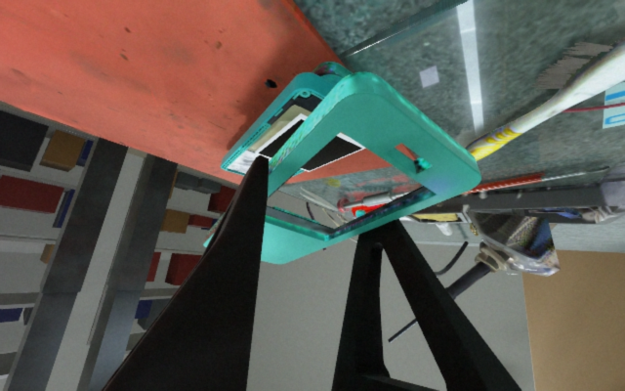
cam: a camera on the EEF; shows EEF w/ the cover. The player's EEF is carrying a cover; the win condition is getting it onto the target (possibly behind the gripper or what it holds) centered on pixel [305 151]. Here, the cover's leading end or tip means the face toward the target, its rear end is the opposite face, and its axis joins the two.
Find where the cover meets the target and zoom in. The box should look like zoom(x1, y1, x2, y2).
zoom(130, 0, 480, 350)
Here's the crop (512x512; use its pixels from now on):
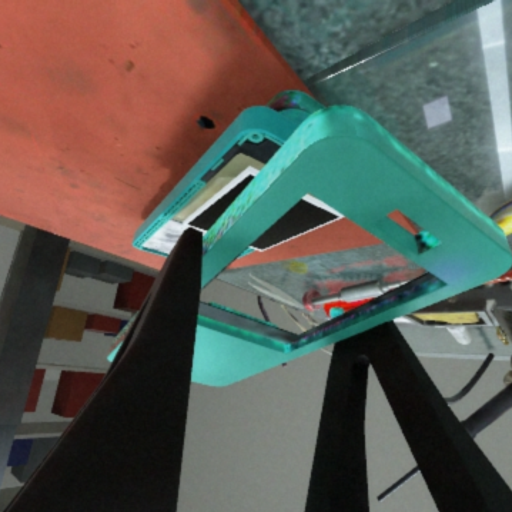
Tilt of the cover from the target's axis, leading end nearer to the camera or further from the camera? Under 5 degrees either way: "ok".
Further
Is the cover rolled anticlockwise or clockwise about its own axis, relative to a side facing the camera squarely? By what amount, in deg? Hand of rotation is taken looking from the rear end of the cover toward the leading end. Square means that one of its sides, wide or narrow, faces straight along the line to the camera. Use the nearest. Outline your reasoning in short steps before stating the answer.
Across its leading end, its midline runs from [162, 275] to [305, 328]
Square to the camera, that would run from [158, 295] to [322, 313]
So it's rolled about 28° clockwise
Answer: 28 degrees clockwise
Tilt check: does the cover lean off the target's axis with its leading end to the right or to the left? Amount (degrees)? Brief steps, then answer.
Leading end at [241, 304]
10 mm back along its center line: [238, 335]
If it were straight, that would be at [237, 337]
The difference has a component of 0.5 px to the right
At about 3.41 px/mm, that's 0.5 / 3.41 = 0.1 mm
Its rear end leans asin(0.1 / 10) = 1° that way, so its leading end points to the left
Answer: 1 degree left
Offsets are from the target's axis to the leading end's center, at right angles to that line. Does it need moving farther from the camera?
Yes.
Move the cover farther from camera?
Yes
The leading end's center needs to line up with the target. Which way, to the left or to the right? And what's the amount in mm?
1.5 mm right
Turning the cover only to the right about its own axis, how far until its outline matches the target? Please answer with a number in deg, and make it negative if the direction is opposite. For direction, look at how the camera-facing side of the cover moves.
1
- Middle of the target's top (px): [256, 221]
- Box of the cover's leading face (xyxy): [110, 103, 486, 368]
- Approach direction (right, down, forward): [0.11, -0.96, 0.25]
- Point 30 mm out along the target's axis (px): [247, 297]
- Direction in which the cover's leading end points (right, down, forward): [0.06, -0.85, 0.52]
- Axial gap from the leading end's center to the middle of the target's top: 36.9 mm
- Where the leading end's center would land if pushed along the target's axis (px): [255, 196]
